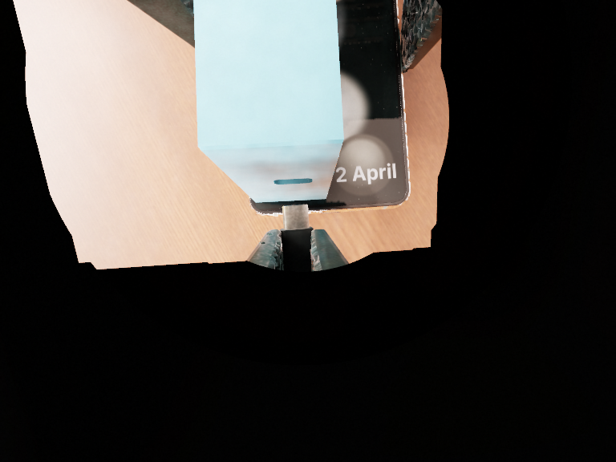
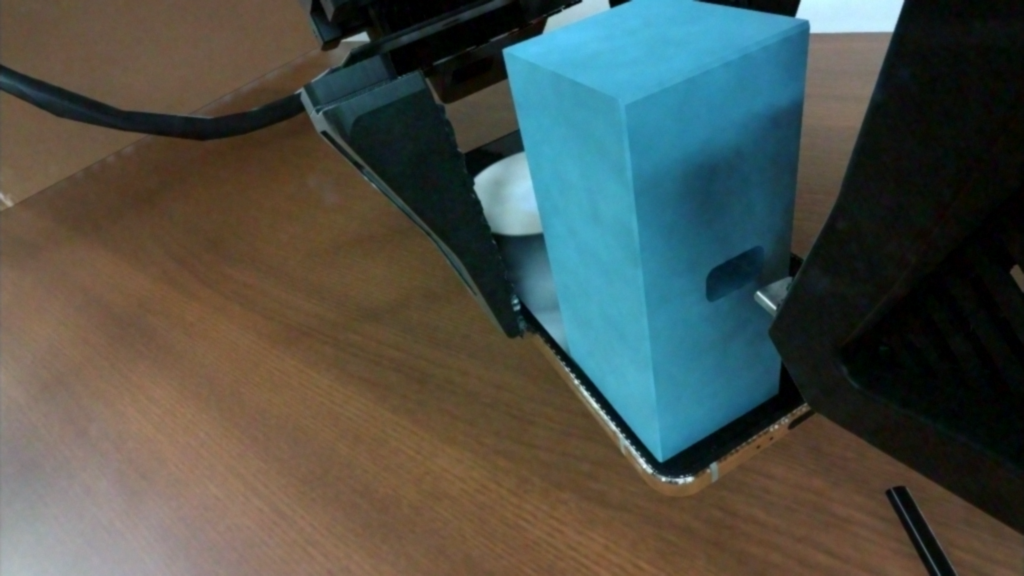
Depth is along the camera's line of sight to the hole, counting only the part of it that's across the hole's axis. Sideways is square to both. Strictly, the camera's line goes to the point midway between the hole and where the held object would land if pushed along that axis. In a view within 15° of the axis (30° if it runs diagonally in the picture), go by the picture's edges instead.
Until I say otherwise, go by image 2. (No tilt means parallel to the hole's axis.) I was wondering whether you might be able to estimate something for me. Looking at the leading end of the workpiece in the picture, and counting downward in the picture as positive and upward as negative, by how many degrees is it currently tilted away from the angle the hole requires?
-7°
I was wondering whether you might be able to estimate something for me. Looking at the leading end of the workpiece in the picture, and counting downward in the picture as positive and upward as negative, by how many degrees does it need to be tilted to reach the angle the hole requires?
+7°
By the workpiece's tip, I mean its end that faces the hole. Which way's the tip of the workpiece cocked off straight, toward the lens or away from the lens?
Toward
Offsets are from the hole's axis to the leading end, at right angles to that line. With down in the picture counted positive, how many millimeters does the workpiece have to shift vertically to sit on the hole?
1.5 mm
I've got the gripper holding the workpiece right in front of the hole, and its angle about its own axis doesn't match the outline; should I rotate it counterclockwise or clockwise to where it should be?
Rotate it 10° counterclockwise.
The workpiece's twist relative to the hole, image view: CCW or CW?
CW
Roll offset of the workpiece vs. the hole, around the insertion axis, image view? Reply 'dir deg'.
cw 10
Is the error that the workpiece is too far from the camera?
No
